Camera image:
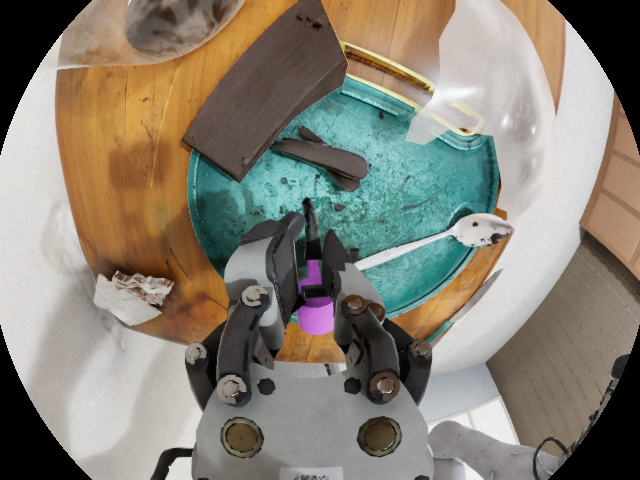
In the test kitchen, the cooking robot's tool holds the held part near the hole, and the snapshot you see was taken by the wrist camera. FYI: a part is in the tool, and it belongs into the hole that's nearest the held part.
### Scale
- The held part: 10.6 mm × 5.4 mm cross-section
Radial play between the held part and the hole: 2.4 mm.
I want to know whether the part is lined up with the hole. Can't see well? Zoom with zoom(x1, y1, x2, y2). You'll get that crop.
zoom(260, 180, 390, 310)
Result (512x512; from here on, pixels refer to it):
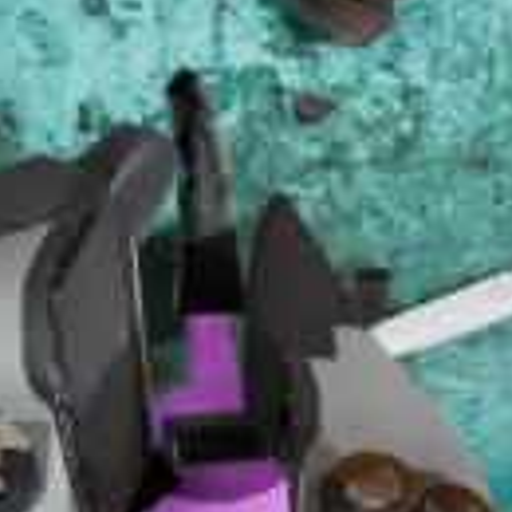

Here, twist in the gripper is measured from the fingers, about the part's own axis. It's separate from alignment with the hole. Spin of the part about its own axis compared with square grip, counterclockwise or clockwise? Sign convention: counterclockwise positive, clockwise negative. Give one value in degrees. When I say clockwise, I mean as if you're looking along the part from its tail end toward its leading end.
1

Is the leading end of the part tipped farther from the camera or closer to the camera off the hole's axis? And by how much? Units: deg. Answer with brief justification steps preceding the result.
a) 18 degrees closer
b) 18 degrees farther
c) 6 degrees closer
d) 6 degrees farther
If it were straight, the part would be seen about 53° from end-on
It's seen about 47° from end-on
Its tail end leans 53 - 47 = 6° closer to the camera, so its leading end points farther from the camera
Answer: d

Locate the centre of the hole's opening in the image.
[218, 437]

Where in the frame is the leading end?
[209, 307]

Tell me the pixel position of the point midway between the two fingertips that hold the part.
[207, 240]

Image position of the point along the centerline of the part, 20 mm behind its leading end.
[200, 200]

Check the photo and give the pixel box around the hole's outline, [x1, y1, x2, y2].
[172, 412, 266, 461]

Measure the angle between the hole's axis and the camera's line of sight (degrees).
45

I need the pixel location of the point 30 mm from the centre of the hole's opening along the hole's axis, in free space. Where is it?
[209, 295]

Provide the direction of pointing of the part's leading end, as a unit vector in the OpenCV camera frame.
[0.05, 0.78, 0.62]

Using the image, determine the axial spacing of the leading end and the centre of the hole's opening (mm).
27.7

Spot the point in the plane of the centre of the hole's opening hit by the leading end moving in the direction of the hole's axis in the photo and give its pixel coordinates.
[218, 436]

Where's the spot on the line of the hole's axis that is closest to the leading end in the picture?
[210, 308]
